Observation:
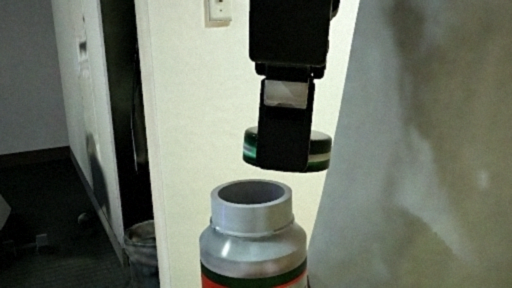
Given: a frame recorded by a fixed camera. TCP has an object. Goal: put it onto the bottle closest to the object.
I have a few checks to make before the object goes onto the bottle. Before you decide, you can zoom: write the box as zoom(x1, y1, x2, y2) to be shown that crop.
zoom(180, 28, 440, 288)
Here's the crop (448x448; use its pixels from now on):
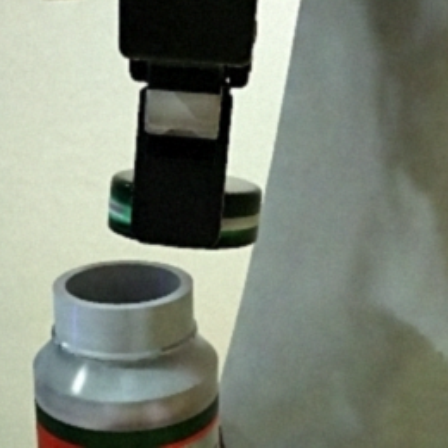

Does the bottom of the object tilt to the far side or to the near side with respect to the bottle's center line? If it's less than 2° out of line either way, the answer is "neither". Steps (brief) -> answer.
Bottom at [182, 231]
10 mm back along its center line: [185, 194]
If it were straight, that would be at [181, 194]
The difference has a component of 0.8 px to the far side
At about 0.98 px/mm, that's 0.8 / 0.98 = 0.8 mm
Its back end leans asin(0.8 / 10) = 5° that way, so its bottom points to the near side
=> near side

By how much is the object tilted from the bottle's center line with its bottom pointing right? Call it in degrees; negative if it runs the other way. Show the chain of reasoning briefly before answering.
Bottom at [182, 231]
10 mm back along its center line: [185, 194]
If it were straight, that would be at [181, 194]
The difference has a component of 4.3 px right
At about 3.83 px/mm, that's 4.3 / 3.83 = 1.1 mm
Its back end leans asin(1.1 / 10) = 6° that way, so its bottom points left
=> -6

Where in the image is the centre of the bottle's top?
[122, 282]

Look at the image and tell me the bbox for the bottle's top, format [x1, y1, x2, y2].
[51, 260, 193, 309]

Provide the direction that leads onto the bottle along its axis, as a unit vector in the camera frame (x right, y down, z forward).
[0.03, 0.97, 0.26]

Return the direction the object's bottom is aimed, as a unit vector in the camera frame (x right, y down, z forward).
[-0.08, 0.98, 0.18]

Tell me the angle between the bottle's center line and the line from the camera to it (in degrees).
70

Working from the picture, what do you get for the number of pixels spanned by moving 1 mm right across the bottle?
3.7

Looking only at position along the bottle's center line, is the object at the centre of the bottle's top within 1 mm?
no

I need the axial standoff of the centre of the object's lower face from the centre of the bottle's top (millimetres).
13.5

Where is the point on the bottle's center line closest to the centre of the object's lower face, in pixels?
[121, 234]

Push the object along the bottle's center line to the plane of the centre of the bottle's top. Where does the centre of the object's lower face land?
[183, 279]
